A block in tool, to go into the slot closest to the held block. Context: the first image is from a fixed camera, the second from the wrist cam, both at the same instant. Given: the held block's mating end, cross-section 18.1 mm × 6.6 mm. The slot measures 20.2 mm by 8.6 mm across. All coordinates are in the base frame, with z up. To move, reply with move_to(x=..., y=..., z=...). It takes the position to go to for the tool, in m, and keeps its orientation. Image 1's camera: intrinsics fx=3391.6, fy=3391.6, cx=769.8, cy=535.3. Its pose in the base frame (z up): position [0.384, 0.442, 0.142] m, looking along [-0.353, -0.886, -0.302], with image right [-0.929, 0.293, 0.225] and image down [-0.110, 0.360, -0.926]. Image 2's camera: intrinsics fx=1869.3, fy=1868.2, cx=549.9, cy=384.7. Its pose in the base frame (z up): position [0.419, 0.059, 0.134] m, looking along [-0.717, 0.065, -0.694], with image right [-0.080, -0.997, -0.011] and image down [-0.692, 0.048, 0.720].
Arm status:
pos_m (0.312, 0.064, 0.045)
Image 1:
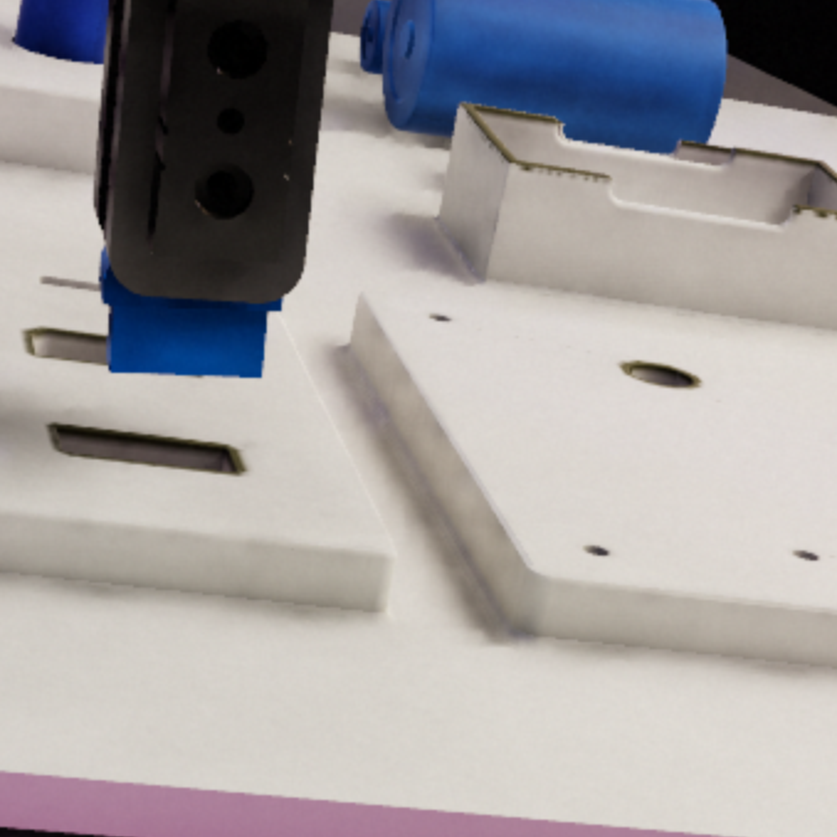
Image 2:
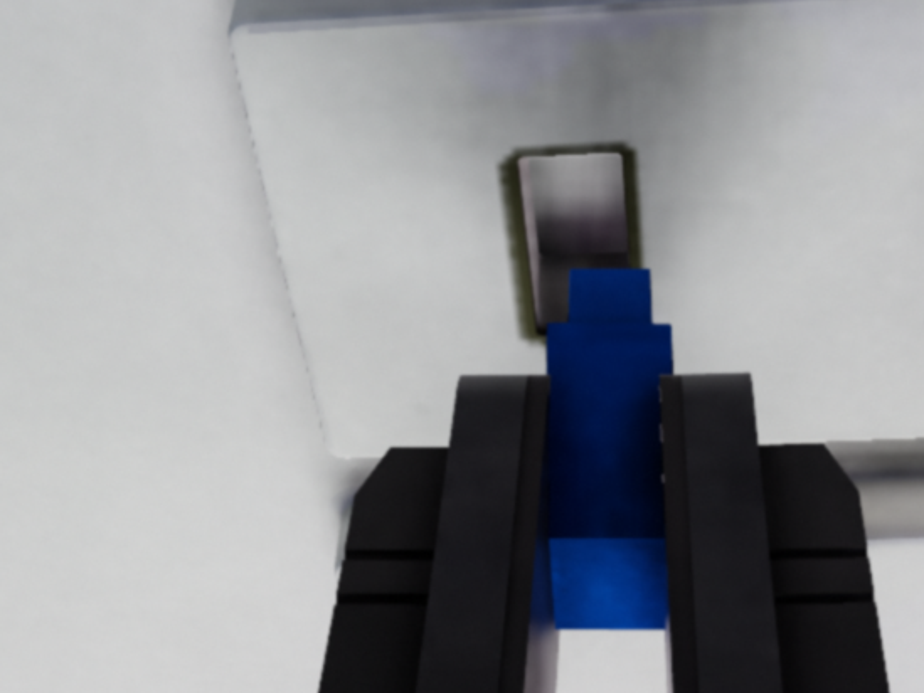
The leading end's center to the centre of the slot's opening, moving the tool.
move_to(x=0.315, y=0.067, z=0.035)
